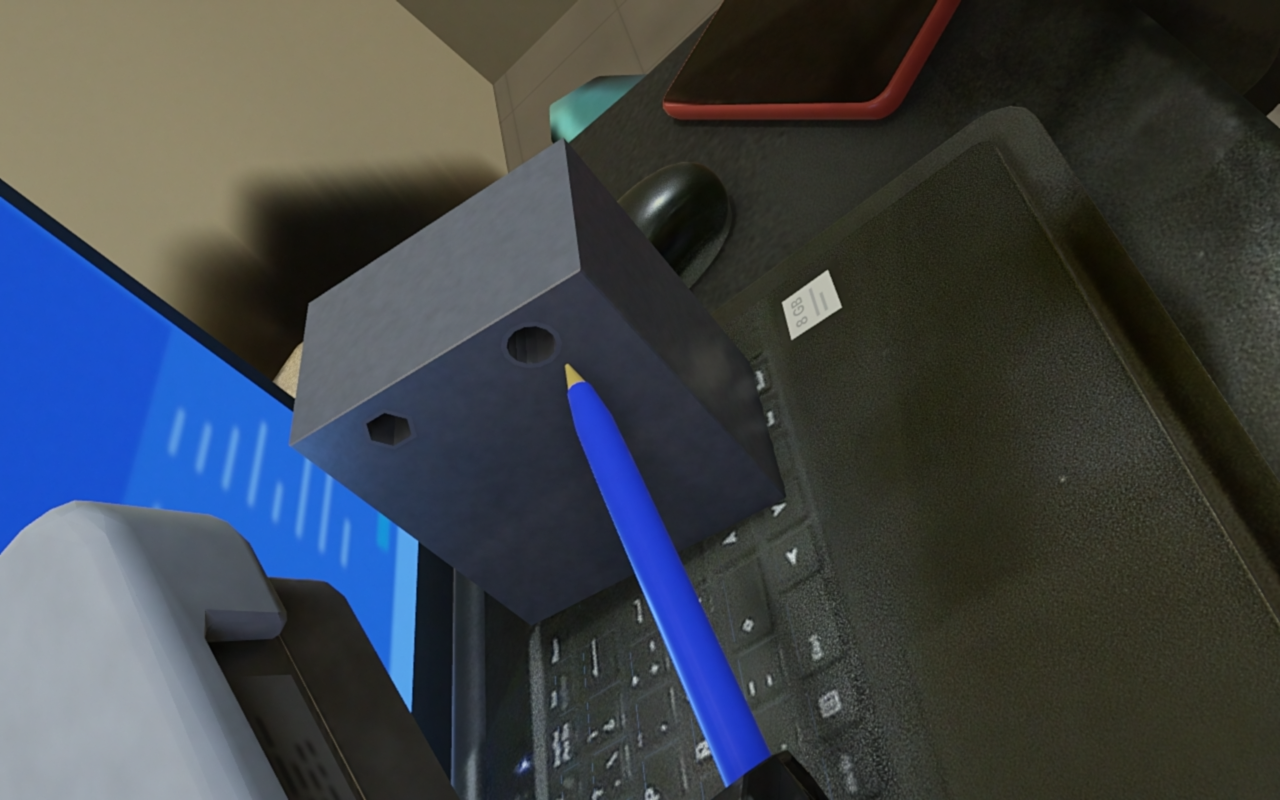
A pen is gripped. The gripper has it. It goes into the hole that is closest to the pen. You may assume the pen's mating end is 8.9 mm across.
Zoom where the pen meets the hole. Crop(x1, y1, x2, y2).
crop(460, 280, 660, 480)
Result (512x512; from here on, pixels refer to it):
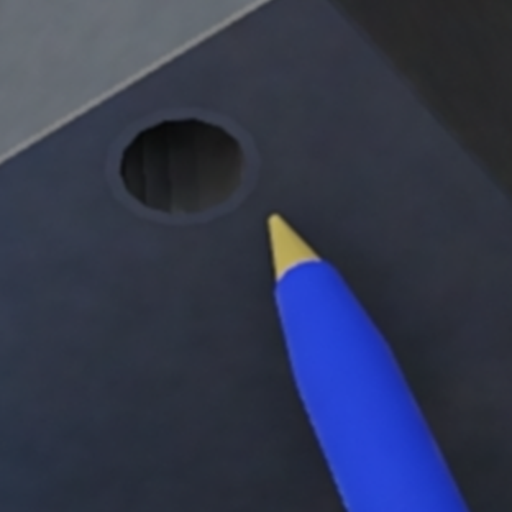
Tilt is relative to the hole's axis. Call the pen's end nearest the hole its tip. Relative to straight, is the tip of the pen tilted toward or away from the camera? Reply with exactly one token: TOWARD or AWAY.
AWAY
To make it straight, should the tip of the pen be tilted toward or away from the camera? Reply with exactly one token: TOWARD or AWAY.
TOWARD
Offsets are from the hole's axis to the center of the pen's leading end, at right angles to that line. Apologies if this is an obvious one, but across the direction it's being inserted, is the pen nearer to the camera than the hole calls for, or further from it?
nearer
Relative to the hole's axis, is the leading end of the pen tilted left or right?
left
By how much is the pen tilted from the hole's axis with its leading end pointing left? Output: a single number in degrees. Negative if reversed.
11.3
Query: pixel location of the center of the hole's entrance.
(183, 167)
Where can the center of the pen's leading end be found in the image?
(274, 219)
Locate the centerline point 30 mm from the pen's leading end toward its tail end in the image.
(368, 430)
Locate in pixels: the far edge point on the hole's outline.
(187, 214)
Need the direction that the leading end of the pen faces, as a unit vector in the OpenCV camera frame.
[-0.30, -0.61, 0.73]
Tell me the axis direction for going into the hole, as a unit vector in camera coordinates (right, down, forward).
[-0.11, -0.68, 0.72]
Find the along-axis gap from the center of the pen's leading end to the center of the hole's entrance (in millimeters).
10.3 mm
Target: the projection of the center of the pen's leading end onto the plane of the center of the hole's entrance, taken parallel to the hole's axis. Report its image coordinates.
(267, 146)
